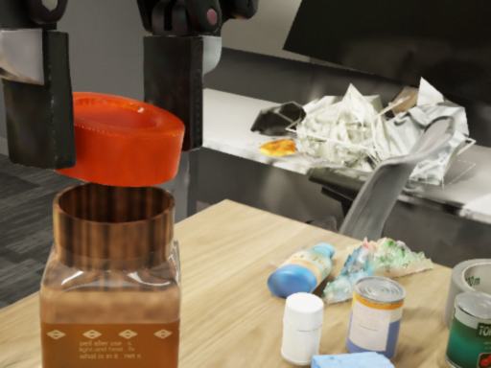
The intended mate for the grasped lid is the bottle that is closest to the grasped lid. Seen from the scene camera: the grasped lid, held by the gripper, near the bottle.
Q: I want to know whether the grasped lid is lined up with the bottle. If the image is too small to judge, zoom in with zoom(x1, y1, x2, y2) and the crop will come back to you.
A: zoom(20, 50, 290, 320)
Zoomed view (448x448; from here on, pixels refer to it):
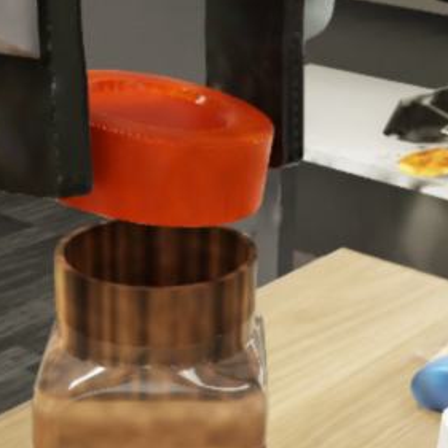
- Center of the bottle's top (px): (156, 250)
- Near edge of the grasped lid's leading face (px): (143, 225)
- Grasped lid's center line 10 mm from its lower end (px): (152, 130)
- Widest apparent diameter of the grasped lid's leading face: 243 px
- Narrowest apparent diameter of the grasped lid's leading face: 79 px
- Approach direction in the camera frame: [-0.07, 0.93, 0.35]
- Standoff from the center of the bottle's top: 12 mm
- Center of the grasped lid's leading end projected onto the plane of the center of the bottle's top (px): (144, 241)
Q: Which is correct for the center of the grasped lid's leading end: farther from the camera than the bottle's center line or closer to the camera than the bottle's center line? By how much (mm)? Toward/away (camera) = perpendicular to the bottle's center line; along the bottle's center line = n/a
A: 5 mm farther
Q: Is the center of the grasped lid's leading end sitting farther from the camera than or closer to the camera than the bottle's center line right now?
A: Farther
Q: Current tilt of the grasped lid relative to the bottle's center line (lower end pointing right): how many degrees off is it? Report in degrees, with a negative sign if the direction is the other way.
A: -8.7
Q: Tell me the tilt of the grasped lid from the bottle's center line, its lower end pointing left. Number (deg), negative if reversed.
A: 8.7
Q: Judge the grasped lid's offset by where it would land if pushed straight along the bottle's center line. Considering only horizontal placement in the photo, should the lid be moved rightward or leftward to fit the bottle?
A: It should be moved rightward.
